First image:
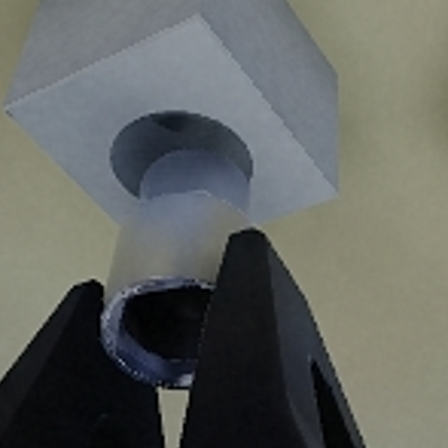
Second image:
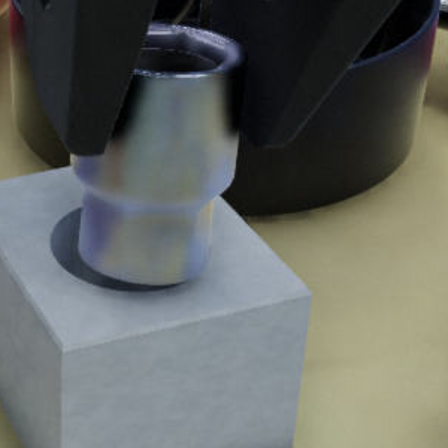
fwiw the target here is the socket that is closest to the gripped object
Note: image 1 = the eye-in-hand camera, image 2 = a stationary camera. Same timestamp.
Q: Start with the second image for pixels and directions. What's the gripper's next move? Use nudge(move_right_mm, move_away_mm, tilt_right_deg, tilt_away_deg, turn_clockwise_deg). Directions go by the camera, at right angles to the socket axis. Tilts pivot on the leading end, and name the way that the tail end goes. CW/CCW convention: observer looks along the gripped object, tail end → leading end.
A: nudge(-1.5, 3.9, -2, -9, 0)

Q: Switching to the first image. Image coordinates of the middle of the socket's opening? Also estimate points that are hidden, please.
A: [181, 164]

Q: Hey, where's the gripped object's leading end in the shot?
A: [195, 193]

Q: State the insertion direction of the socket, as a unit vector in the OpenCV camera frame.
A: [0.10, -0.71, 0.70]

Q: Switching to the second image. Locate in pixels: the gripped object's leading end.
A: [142, 255]

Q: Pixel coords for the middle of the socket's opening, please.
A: [129, 243]

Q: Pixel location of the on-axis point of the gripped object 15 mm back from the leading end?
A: [154, 132]

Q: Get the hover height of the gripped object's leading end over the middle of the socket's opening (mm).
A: 1.4 mm

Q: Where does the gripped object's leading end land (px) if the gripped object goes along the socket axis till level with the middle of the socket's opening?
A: [142, 264]

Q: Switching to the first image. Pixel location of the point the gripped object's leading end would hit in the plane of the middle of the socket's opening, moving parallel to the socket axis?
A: [196, 186]
